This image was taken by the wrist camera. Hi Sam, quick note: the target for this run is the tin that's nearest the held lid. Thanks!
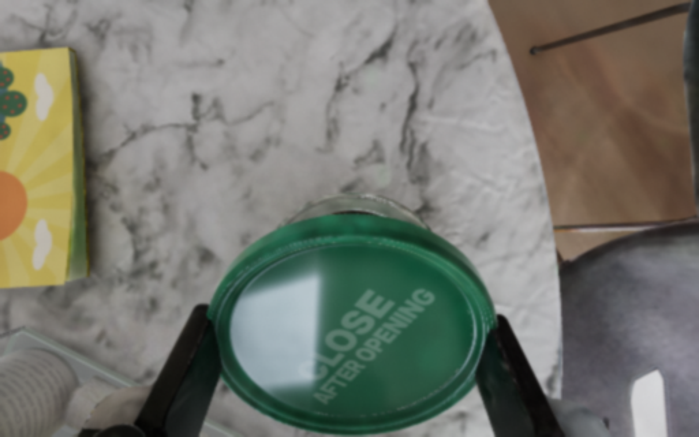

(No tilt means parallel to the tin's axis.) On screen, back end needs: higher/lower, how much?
Higher, 27.1°

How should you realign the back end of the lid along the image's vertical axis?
Tilt it up

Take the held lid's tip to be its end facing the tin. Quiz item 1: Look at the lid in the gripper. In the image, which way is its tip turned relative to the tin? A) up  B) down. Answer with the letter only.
A

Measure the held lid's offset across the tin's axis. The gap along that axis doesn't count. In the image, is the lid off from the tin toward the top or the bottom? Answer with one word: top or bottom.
bottom

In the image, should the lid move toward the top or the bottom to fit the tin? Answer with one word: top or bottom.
top

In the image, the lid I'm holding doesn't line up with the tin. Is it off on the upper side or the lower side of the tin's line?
lower
